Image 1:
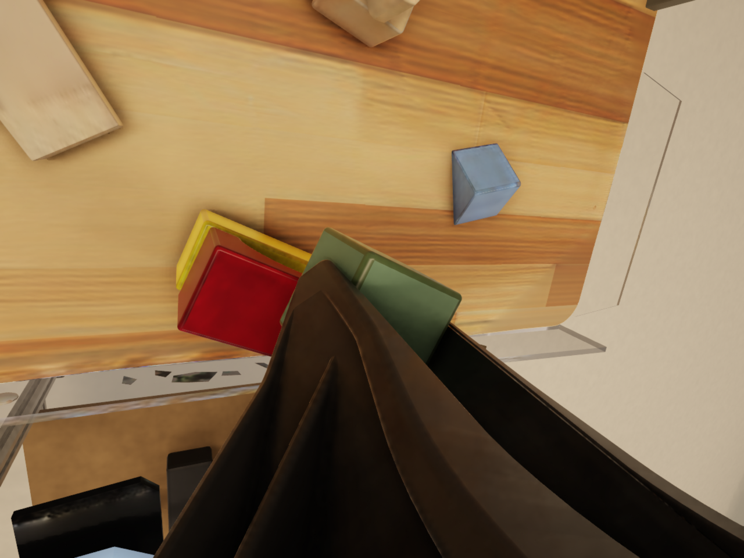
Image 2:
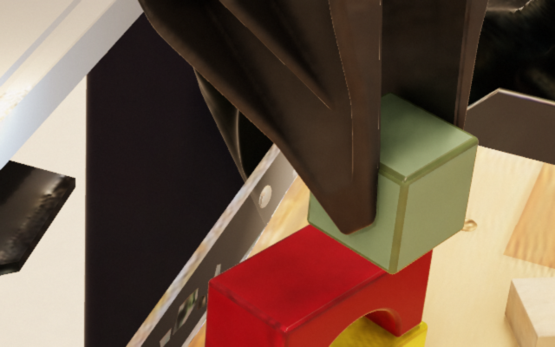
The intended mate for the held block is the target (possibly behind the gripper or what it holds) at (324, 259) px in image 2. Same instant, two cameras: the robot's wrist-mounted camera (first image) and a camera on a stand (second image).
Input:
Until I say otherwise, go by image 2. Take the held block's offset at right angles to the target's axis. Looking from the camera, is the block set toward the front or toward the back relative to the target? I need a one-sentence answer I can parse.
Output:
It is set toward the front.

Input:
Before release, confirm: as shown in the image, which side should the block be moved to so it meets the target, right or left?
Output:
Left

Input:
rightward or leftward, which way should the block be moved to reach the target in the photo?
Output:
leftward
